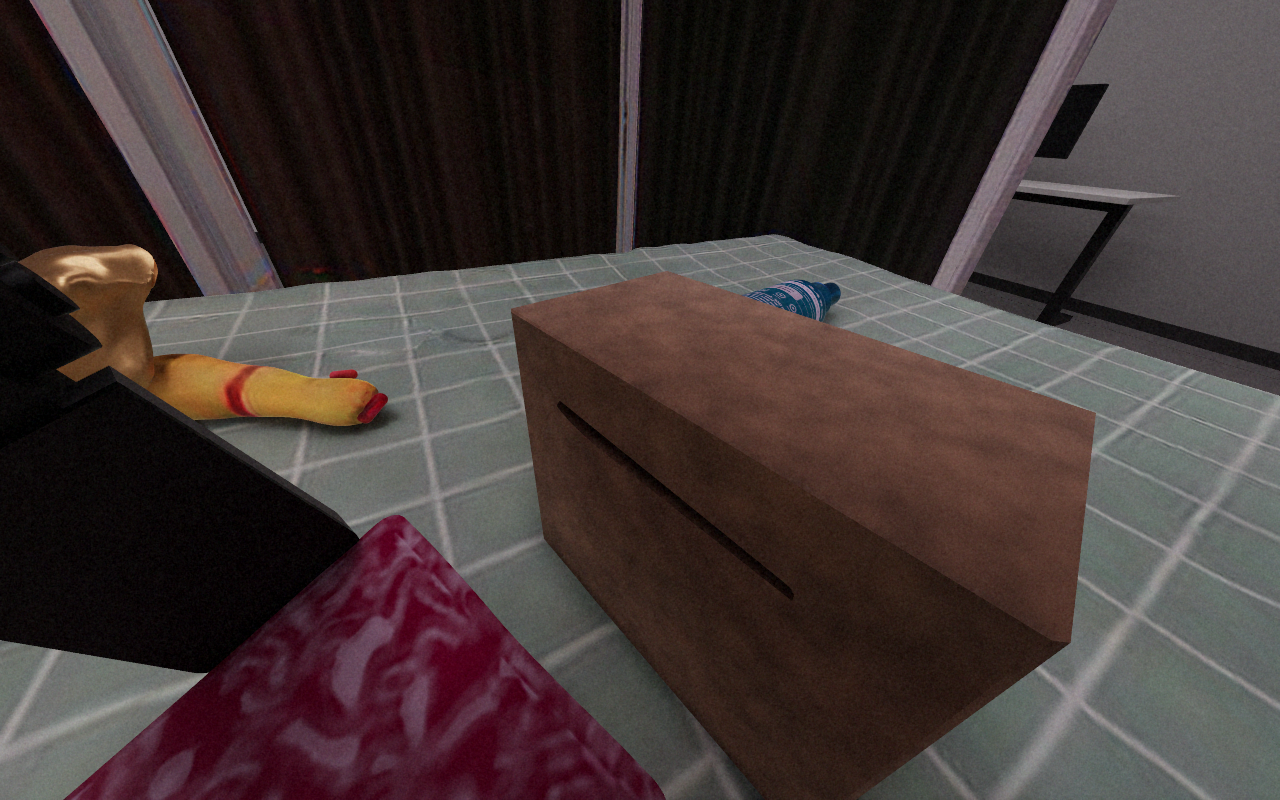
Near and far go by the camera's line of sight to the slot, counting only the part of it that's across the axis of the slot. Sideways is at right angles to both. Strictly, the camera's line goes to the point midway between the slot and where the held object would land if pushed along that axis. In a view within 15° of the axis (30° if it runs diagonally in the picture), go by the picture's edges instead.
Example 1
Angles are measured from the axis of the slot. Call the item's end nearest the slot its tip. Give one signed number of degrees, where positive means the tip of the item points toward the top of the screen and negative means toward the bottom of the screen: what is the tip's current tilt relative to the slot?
16
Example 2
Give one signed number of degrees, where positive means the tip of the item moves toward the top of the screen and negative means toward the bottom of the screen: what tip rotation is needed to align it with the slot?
-16
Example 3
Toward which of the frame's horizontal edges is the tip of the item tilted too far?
Toward the top edge
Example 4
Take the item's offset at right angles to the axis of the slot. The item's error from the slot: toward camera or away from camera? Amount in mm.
Toward camera, 5.3 mm.
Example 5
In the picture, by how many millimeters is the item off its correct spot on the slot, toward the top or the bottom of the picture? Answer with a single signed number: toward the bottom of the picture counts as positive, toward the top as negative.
+4.0 mm
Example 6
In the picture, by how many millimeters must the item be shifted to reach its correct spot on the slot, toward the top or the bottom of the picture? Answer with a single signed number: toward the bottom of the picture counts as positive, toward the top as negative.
-4.0 mm
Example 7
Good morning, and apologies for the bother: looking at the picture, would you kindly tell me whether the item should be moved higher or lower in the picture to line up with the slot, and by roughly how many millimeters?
Higher, by 4.0 mm
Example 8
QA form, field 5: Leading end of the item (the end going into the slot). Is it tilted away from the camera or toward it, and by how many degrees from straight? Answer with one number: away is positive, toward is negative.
-10°
